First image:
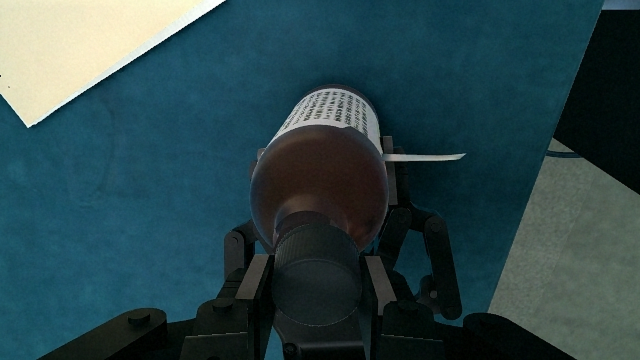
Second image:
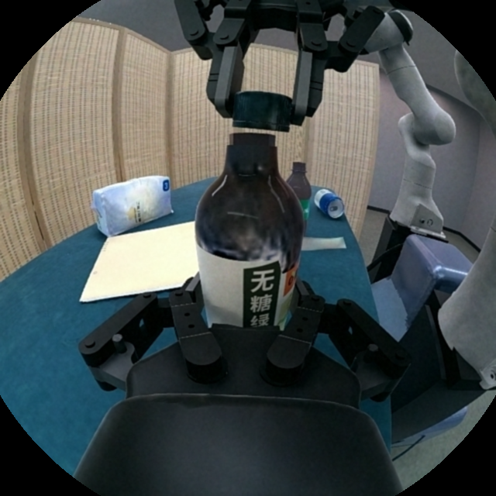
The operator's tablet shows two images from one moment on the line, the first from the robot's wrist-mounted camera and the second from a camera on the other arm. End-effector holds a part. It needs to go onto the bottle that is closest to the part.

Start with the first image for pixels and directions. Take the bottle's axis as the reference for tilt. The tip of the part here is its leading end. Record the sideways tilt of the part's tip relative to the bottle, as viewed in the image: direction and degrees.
Left, 5°
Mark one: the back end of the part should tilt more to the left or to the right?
left
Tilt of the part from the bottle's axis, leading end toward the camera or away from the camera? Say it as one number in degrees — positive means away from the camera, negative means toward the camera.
-6
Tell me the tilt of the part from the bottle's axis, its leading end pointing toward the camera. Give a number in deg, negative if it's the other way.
6
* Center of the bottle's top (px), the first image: x=306, y=251
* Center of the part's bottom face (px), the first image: x=317, y=257
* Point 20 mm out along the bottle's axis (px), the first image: x=299, y=282
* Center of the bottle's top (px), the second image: x=252, y=134
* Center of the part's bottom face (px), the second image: x=260, y=128
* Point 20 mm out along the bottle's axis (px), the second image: x=253, y=99
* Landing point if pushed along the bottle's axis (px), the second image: x=260, y=134
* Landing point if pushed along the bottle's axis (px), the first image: x=318, y=253
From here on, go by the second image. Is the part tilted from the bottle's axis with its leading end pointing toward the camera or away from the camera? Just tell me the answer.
Away
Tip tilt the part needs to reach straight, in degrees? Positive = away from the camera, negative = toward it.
-7°
